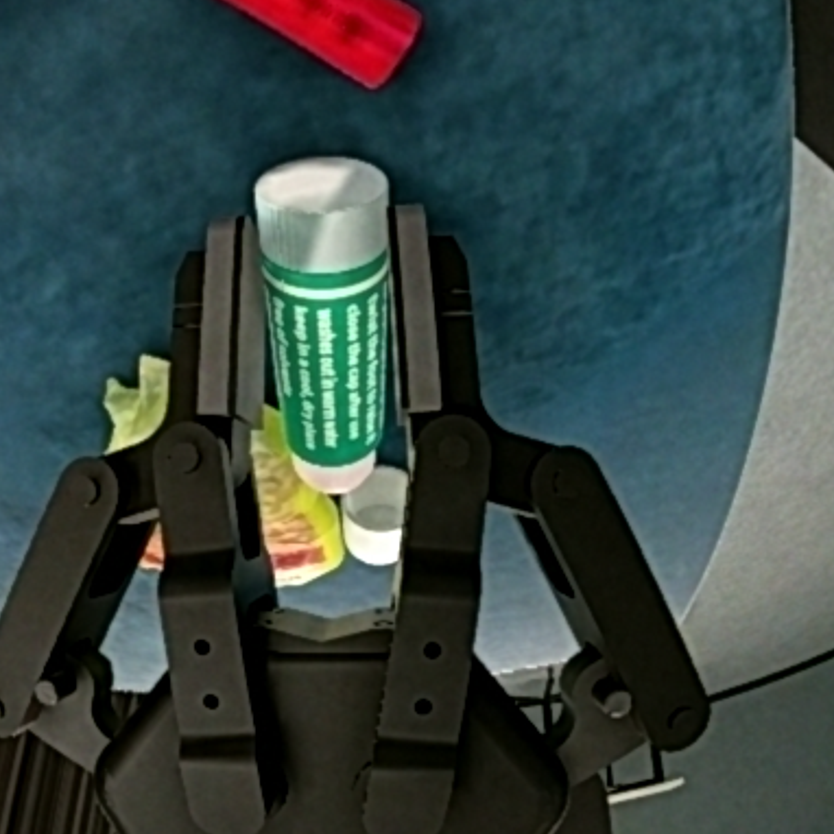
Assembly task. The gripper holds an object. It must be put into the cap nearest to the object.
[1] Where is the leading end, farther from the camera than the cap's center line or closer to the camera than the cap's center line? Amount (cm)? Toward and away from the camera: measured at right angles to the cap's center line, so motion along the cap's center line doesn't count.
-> 0.87 cm closer

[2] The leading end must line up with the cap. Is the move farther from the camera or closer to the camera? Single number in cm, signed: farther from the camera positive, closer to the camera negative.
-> +0.87
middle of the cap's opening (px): x=381, y=497
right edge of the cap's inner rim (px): x=416, y=497
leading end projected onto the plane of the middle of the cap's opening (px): x=337, y=520
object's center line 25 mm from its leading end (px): x=331, y=405
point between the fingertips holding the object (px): x=321, y=262
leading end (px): x=334, y=467
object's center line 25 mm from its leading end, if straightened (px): x=331, y=409

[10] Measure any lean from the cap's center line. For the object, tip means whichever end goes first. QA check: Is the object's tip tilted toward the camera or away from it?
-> The tip is tilted 3° toward the camera.

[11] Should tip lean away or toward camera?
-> away
